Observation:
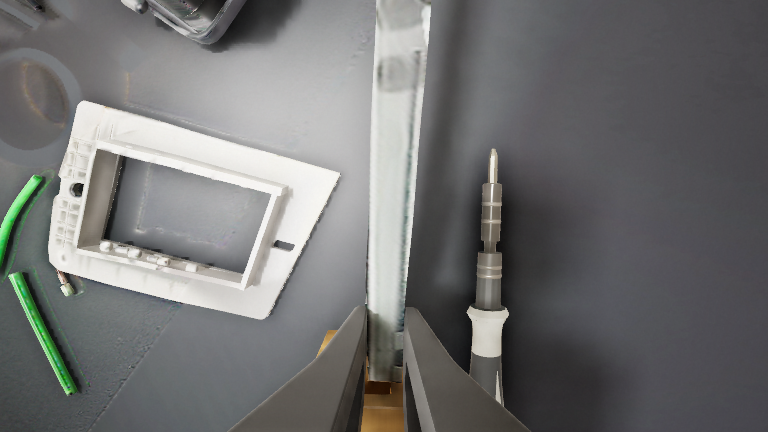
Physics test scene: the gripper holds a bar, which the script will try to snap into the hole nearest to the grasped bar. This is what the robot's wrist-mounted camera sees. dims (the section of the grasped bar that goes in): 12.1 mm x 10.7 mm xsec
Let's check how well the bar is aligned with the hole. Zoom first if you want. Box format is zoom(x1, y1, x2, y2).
zoom(300, 220, 510, 430)
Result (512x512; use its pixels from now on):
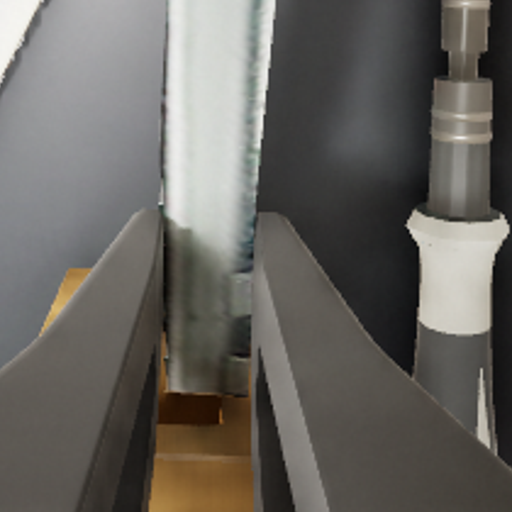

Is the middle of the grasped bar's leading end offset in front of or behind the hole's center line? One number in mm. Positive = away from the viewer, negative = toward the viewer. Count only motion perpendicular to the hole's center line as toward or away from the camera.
+2

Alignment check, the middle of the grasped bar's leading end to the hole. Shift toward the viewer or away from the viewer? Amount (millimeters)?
Toward, 2 mm

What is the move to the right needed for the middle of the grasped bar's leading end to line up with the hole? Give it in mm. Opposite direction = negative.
-4

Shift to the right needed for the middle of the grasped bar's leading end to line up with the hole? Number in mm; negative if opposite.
-4

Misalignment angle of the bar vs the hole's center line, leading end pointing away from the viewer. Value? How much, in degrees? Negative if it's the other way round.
+19

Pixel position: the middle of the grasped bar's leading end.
[208, 364]

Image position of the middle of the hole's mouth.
[171, 396]

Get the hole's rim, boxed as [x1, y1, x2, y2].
[116, 369, 222, 426]

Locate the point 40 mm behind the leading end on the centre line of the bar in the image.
[219, 85]

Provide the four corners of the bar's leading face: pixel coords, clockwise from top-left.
[171, 328], [249, 333], [248, 402], [163, 397]

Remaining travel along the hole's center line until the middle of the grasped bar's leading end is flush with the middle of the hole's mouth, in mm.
3 mm

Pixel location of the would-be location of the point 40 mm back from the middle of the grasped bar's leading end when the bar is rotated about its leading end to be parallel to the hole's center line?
[219, 51]
